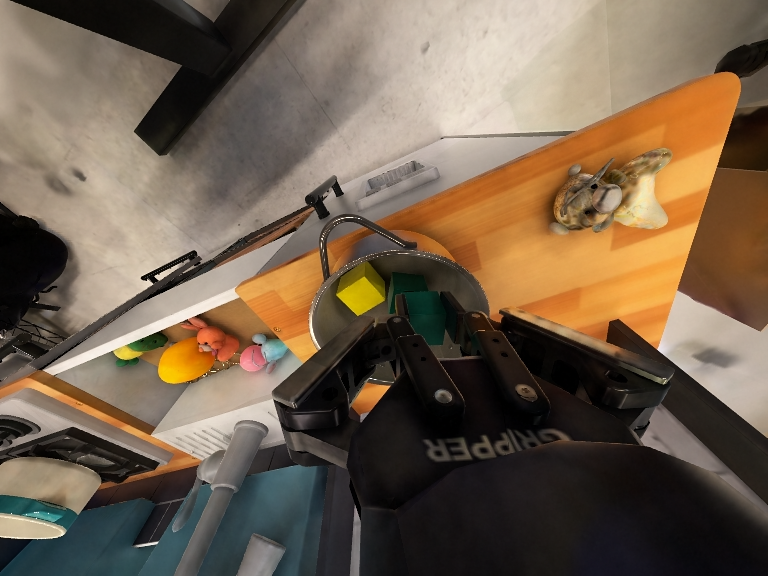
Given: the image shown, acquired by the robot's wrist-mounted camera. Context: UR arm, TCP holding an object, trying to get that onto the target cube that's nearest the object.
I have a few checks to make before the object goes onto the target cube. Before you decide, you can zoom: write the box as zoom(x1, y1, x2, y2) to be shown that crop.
zoom(360, 240, 480, 360)
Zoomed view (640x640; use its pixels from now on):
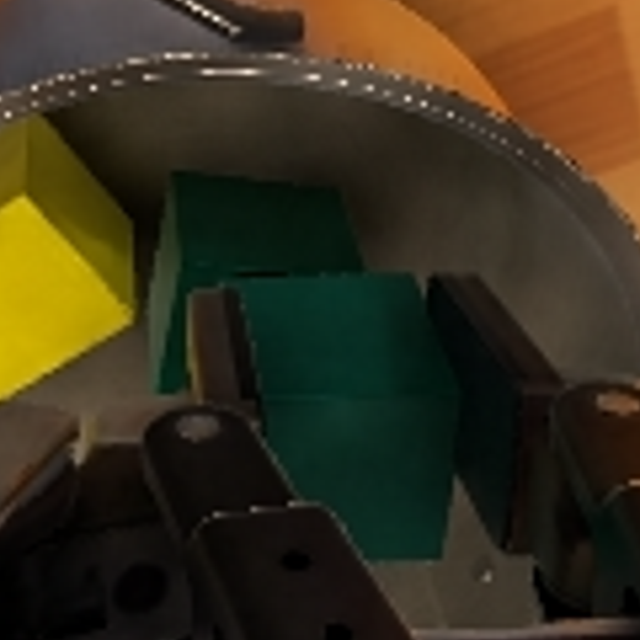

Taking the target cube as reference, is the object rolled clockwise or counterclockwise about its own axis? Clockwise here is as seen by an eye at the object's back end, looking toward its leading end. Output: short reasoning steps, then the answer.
Across its leading end, its midline runs from (212, 359) to (404, 352)
Matched to the target cube, that would run from (213, 347) to (401, 364)
So it's rolled about 9° counterclockwise
So: counterclockwise

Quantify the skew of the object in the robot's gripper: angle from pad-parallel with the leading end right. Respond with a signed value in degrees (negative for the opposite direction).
1

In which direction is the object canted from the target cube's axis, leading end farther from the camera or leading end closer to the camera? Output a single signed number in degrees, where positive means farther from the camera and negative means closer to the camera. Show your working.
Leading end at (308, 355)
20 mm back along its center line: (333, 440)
If it were straight, that would be at (329, 444)
The difference has a component of 3.5 px closer to the camera
At about 5.39 px/mm, that's 3.5 / 5.39 = 0.6 mm
Its back end leans asin(0.6 / 20) = 2° that way, so its leading end points farther from the camera
So: 2

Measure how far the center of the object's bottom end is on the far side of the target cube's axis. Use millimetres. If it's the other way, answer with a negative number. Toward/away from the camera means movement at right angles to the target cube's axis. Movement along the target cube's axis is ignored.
-0.6

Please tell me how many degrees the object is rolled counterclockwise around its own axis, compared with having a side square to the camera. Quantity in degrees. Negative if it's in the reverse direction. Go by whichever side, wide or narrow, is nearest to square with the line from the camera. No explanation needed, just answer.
-17

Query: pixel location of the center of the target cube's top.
(258, 350)

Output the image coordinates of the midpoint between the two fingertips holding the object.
(327, 334)

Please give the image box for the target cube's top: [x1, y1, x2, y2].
[151, 262, 373, 430]

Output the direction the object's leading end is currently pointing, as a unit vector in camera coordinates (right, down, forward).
[-0.04, -0.51, 0.86]

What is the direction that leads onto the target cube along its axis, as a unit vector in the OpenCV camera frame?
[-0.02, -0.54, 0.84]

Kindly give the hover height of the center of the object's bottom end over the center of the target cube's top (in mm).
4.4 mm

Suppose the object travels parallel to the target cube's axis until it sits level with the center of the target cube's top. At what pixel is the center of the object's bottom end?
(304, 338)

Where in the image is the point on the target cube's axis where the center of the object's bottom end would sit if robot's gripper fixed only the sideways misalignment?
(261, 367)
